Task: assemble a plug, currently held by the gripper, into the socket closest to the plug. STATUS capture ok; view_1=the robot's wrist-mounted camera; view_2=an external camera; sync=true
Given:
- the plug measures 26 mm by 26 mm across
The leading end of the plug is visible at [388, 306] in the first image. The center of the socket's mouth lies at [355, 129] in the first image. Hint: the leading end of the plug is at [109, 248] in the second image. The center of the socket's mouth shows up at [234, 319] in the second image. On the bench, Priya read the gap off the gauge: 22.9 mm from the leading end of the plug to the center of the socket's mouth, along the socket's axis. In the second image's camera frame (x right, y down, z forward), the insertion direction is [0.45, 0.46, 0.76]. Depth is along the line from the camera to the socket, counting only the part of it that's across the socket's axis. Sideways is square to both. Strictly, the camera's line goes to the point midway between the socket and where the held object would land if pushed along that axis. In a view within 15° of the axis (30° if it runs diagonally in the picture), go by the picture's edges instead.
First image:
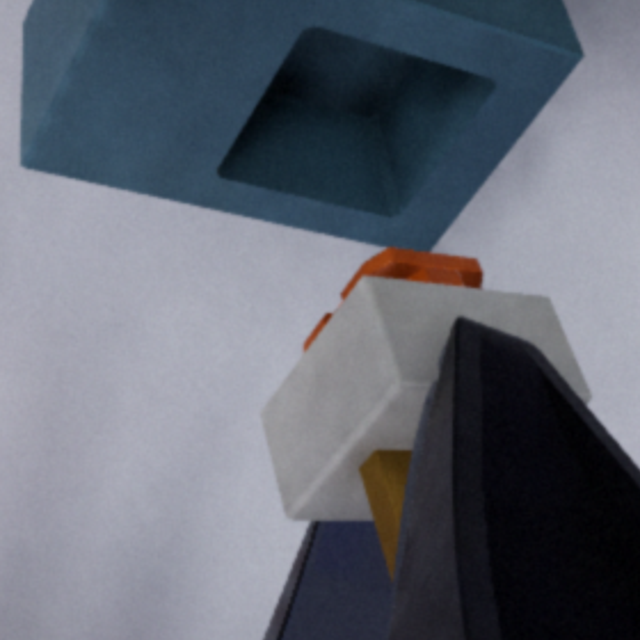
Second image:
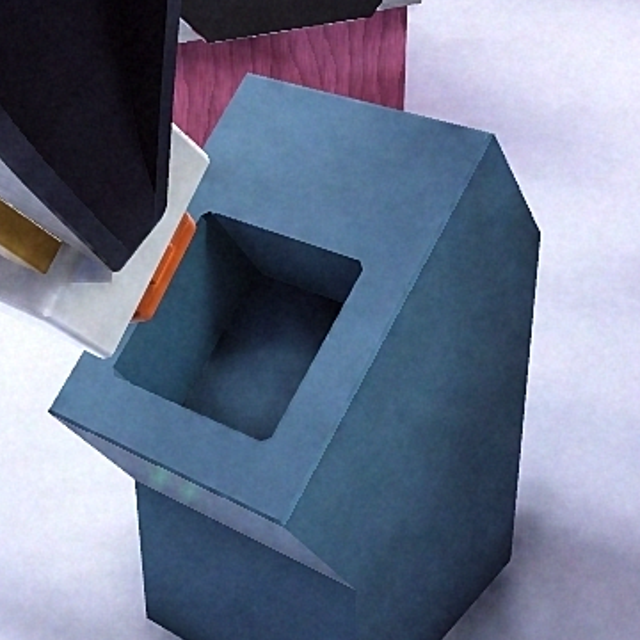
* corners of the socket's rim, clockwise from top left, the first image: [306, 23], [500, 81], [397, 219], [212, 176]
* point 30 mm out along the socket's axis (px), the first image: [396, 321]
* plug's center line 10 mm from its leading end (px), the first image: [412, 377]
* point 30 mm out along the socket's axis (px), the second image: [132, 207]
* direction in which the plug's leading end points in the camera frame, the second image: [0.49, 0.36, 0.79]
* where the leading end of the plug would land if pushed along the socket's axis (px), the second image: [187, 329]
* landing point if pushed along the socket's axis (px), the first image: [359, 165]
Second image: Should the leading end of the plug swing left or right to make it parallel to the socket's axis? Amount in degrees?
left, 6°
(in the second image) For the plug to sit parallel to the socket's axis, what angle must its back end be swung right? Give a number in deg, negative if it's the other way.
+6
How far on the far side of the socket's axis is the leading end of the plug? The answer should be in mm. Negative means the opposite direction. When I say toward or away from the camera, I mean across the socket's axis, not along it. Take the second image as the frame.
+4.1
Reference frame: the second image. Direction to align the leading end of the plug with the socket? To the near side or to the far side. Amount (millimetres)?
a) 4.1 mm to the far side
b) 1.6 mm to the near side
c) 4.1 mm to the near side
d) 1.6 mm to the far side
c
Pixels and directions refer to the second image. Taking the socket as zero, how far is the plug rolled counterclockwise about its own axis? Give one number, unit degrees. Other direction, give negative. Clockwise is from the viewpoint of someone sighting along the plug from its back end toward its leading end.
0
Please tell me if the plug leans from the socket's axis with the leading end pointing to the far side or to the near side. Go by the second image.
far side
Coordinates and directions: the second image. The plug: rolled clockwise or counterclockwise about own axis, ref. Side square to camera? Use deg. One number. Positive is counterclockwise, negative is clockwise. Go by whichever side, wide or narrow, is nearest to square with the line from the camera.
+12
